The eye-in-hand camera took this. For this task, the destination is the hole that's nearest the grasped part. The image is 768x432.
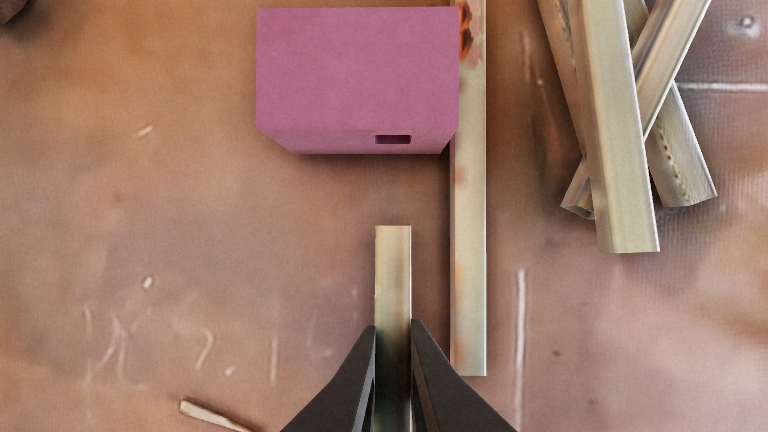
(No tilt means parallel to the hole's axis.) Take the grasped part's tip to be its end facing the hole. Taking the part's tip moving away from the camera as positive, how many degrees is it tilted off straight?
8°

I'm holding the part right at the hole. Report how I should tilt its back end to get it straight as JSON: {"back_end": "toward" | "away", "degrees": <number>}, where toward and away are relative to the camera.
{"back_end": "away", "degrees": 8}
